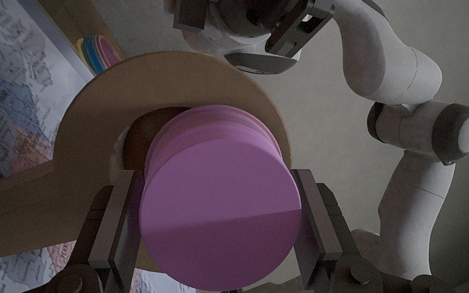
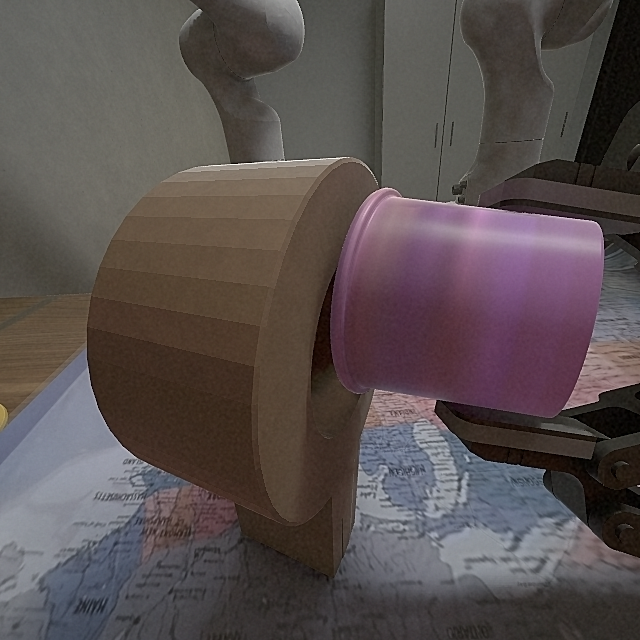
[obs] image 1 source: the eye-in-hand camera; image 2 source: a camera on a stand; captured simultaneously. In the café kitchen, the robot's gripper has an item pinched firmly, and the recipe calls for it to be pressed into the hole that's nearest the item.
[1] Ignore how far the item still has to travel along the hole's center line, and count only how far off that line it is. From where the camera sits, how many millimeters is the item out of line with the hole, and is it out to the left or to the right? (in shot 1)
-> 18.0 mm, to the right
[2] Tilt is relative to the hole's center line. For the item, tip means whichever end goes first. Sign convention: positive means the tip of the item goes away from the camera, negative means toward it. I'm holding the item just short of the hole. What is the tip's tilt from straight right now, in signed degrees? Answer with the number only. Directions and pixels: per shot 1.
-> 4.7
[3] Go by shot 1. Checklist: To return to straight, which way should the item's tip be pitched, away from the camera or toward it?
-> The tip should be pitched 4.7° toward the camera.
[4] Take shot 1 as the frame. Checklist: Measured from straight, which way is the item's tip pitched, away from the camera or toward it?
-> The tip is pitched 4.7° away from the camera.
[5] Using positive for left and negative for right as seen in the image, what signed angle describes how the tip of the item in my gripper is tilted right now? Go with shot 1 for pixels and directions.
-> -1.6°
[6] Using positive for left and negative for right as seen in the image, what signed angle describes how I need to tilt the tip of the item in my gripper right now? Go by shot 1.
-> 1.6°
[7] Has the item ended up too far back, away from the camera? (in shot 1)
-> No
